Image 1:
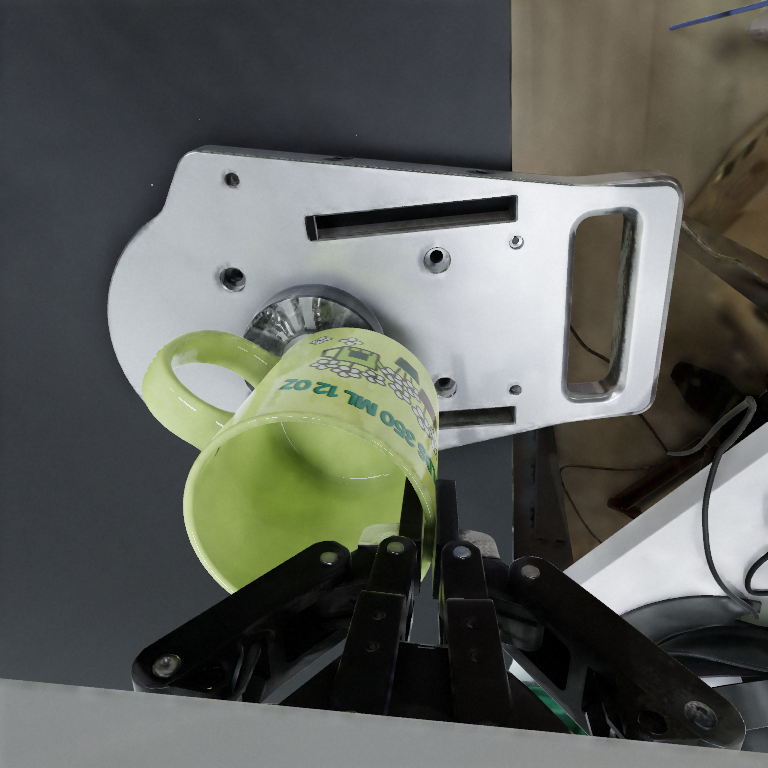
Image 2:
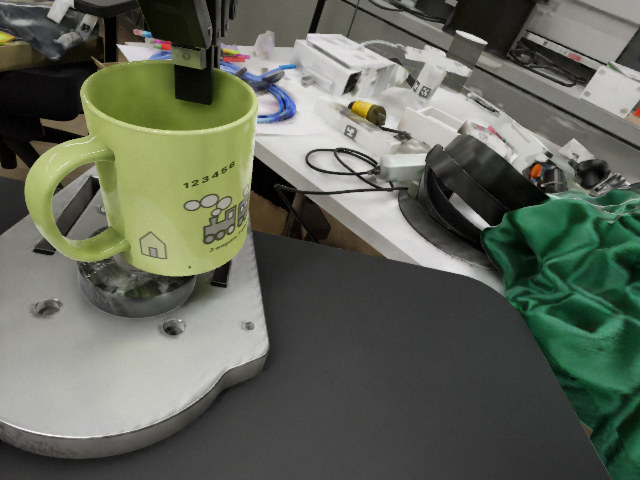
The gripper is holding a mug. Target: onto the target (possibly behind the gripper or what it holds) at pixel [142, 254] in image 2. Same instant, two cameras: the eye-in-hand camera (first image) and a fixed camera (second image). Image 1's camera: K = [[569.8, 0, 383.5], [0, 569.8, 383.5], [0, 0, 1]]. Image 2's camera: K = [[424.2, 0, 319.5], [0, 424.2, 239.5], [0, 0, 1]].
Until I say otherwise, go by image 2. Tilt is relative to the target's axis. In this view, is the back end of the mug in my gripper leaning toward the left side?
Yes
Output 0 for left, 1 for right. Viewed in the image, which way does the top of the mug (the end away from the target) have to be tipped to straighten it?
1
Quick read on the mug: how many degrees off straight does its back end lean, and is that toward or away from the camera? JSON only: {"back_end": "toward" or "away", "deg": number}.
{"back_end": "toward", "deg": 2.3}
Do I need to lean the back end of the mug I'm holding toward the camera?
No.
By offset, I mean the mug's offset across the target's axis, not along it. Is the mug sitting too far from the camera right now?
Yes
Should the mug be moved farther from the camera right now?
No
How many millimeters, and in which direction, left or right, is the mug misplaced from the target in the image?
22.4 mm, right
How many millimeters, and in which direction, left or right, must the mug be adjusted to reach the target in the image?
22.4 mm, left
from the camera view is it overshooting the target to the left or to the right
to the right
